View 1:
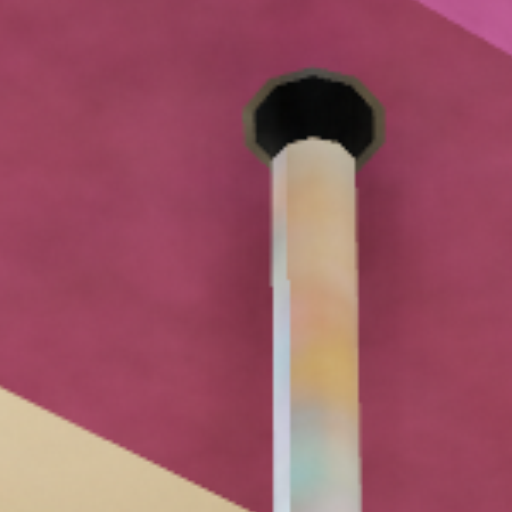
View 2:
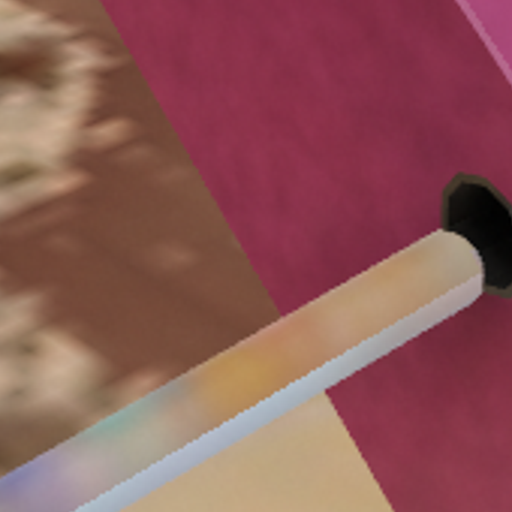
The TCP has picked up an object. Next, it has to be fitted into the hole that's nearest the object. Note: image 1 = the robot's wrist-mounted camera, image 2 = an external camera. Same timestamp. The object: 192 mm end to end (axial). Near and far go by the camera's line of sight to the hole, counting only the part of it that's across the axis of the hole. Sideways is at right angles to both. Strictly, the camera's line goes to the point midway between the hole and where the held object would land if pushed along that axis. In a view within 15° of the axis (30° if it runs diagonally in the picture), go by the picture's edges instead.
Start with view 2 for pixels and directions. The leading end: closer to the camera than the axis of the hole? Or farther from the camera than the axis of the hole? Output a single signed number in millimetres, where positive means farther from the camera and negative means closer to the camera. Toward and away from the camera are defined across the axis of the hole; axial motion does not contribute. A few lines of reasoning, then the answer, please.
View 2: leading end at (470, 257), hole at (483, 235)
View 1: leading end at (313, 153), hole at (314, 125)
Let g be the gap along the axis, d the offset away from view 2's camera, and s the offset downward in view 2
s ≈ 1.2 mm
In view 2 it looks 1.7 mm out along the axis: 0.81 g + 0.58 d = 1.7
In view 1 it looks -0.1 mm across the axis (right is positive): -0.74 d + 0.67 s = -0.1
Solving: g = 1.2 mm, d = 1.2 mm
=> 1.2
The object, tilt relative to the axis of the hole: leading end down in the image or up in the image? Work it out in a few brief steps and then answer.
Leading end at (470, 257)
30 mm back along its center line: (171, 430)
If it were straight, that would be at (166, 397)
The difference has a component of 33.0 px down in the image
At about 13.72 px/mm, that's 33.0 / 13.72 = 2.4 mm
Its rear end leans asin(2.4 / 30) = 5° that way, so its leading end points up in the image
=> Up
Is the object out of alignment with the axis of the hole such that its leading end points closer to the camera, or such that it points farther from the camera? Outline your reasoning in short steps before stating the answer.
If it were straight, the object would be seen about 55° from end-on
It's seen about 59° from end-on
Its rear end leans 59 - 55 = 4° farther from the camera, so its leading end points closer to the camera
=> Closer
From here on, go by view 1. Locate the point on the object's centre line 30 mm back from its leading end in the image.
(316, 454)
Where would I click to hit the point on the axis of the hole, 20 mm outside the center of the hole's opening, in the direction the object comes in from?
(314, 300)
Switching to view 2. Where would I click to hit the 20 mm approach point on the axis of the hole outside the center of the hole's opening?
(289, 323)
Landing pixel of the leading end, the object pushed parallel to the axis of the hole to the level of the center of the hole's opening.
(482, 251)
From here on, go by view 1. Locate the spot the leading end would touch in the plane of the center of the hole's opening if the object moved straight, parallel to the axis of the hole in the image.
(313, 142)
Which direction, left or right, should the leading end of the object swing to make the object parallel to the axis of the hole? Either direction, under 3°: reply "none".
none
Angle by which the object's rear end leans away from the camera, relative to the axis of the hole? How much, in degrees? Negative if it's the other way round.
6
